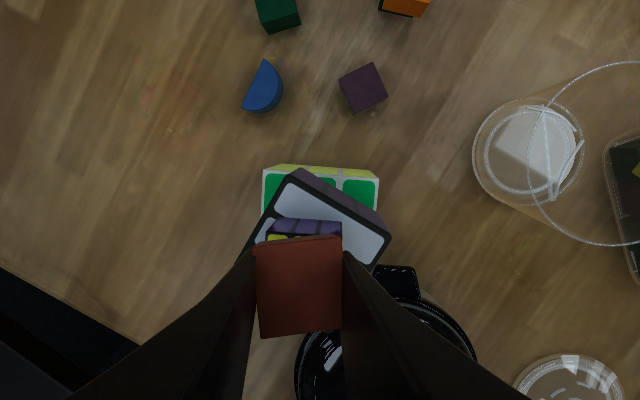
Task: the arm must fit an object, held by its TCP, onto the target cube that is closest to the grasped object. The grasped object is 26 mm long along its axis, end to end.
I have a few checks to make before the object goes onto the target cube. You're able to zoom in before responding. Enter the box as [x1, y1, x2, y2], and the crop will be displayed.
[200, 190, 370, 360]
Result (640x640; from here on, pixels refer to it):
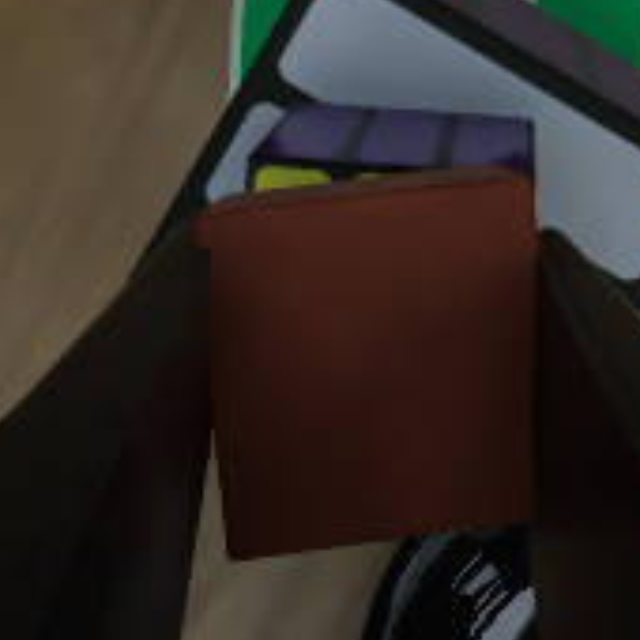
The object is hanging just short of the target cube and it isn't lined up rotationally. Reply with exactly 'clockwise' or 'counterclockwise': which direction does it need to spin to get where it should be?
clockwise
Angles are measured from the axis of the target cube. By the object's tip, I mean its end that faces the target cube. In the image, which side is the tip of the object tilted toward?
Left
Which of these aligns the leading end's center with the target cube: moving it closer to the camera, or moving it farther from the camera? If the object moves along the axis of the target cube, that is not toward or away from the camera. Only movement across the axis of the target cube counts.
farther
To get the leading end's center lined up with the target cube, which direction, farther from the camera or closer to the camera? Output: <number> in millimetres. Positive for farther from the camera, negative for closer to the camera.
2.3
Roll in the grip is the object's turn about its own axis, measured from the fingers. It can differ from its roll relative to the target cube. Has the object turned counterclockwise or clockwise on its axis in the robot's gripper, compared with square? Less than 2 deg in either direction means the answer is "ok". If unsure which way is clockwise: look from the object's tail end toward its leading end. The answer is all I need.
counterclockwise
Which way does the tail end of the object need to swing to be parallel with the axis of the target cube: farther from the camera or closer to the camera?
farther
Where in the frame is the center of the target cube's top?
(382, 306)
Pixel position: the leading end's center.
(373, 316)
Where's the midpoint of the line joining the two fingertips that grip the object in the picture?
(359, 256)
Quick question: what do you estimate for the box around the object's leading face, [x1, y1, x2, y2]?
[220, 162, 526, 474]
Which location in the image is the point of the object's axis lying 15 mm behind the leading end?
(378, 343)
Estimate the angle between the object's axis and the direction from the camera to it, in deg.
8
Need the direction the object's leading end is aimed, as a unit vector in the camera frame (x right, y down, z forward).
[-0.08, 0.06, 1.00]
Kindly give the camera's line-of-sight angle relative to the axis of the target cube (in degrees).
20
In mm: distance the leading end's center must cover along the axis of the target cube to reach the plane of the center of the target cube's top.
9.2 mm
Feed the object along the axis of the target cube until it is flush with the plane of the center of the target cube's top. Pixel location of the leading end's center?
(384, 283)
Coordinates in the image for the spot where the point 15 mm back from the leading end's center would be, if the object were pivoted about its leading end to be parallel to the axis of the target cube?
(353, 380)
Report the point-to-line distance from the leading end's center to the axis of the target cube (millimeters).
2.3
